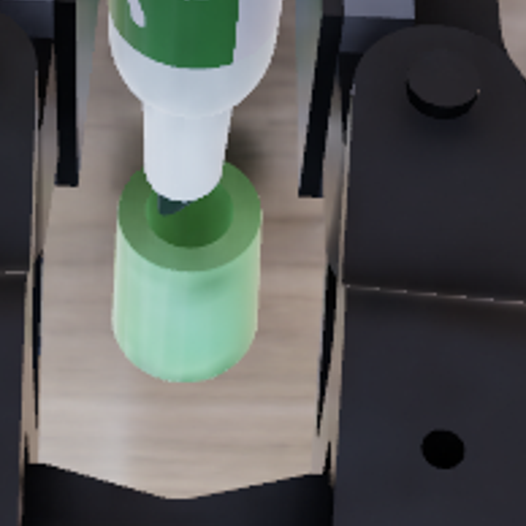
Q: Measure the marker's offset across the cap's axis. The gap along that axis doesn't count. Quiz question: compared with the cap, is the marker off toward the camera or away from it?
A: Toward it
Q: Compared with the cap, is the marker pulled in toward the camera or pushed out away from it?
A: Pulled in
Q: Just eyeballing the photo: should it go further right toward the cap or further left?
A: It should go further right.
